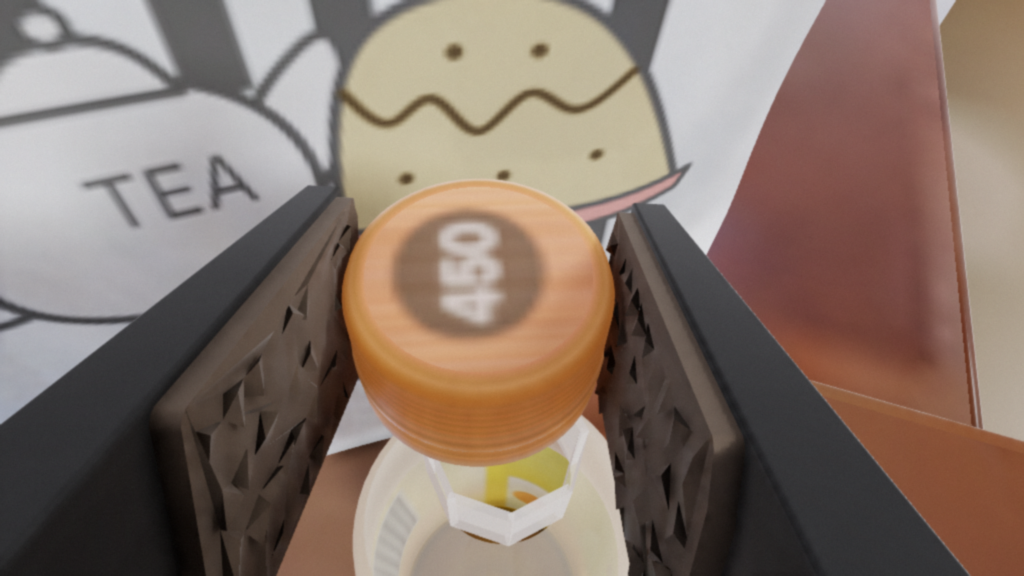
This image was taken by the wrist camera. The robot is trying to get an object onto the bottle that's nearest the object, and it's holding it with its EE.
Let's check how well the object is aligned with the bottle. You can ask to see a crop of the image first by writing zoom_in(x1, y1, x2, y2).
zoom_in(190, 166, 600, 576)
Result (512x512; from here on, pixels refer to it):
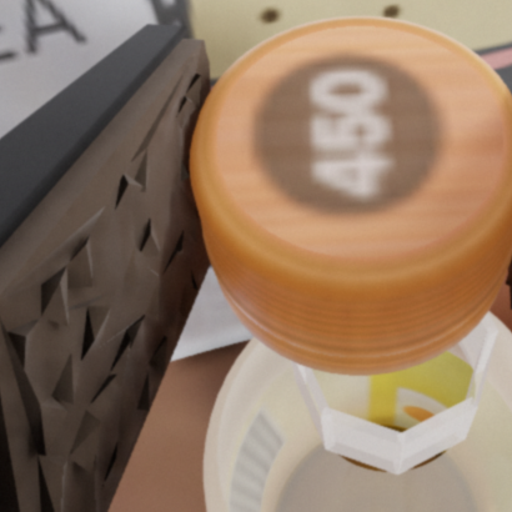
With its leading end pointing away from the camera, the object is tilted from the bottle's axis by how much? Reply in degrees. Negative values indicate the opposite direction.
-1
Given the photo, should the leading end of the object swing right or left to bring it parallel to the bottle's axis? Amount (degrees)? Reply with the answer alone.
0°
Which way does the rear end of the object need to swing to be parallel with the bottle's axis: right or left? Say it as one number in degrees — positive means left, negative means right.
0
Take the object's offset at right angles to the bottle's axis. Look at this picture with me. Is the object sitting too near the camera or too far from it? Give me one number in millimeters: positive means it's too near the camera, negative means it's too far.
-3.8 mm
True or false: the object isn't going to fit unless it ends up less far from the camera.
True
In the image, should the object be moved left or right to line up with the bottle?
Right
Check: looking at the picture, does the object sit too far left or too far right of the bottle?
Too far left
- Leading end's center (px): (362, 233)
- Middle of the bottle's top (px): (394, 336)
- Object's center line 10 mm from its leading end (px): (361, 183)
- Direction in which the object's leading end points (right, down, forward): [-0.04, 0.57, 0.82]
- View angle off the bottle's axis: 21°
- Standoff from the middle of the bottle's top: 19.9 mm
